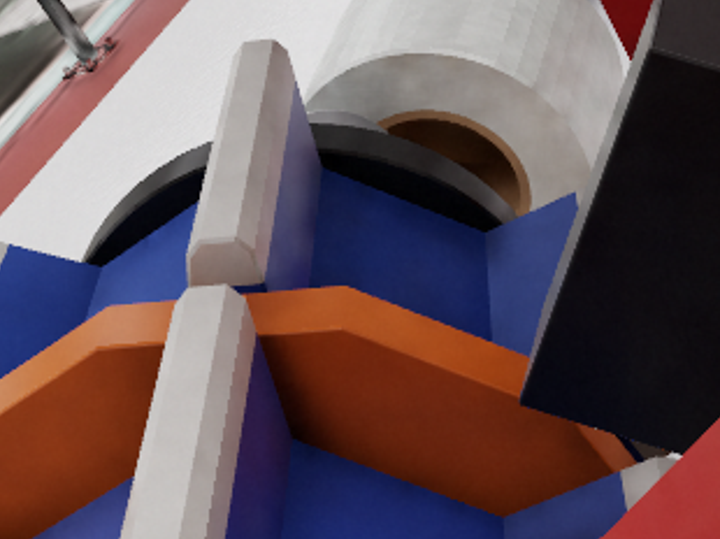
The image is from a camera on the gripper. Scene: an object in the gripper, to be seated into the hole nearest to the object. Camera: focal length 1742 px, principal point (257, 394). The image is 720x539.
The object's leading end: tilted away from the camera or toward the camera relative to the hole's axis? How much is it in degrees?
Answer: Away, 12°
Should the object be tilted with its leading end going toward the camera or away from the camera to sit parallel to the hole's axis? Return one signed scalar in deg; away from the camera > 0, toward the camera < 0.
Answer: -12
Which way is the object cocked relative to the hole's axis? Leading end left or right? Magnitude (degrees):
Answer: Left, 8°
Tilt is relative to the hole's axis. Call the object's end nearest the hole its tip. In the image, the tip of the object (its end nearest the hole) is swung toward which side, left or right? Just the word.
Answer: left
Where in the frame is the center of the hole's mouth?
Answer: (436, 191)
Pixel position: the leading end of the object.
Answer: (331, 174)
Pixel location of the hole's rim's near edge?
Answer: (463, 125)
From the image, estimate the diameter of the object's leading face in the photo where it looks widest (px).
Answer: 151 px
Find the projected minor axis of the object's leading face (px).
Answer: 136 px
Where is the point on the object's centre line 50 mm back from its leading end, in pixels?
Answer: (309, 405)
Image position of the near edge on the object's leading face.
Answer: (354, 107)
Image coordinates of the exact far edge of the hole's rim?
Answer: (410, 253)
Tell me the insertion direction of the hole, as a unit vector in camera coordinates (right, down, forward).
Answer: [0.27, -0.65, 0.71]
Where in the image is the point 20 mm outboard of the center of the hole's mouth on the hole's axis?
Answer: (400, 292)
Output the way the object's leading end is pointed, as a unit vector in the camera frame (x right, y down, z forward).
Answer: [0.08, -0.55, 0.83]
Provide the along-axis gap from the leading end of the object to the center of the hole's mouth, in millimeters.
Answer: 3.9 mm
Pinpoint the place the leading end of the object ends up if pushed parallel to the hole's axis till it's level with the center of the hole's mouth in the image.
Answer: (339, 156)
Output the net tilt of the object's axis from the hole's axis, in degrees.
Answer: 15°
